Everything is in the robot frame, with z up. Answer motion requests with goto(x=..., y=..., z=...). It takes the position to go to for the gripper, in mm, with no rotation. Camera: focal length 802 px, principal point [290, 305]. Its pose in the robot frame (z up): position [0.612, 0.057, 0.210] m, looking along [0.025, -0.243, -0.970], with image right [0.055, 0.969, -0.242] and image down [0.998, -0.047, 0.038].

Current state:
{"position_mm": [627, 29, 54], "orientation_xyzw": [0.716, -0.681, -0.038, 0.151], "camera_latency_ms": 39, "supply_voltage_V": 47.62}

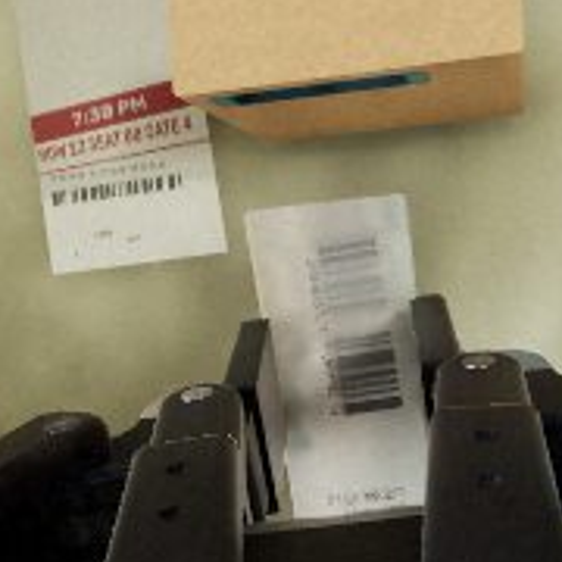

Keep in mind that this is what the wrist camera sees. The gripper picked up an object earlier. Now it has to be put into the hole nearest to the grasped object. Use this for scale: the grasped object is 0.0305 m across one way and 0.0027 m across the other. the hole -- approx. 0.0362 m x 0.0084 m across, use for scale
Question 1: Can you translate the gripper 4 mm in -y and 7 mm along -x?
goto(x=620, y=25, z=54)
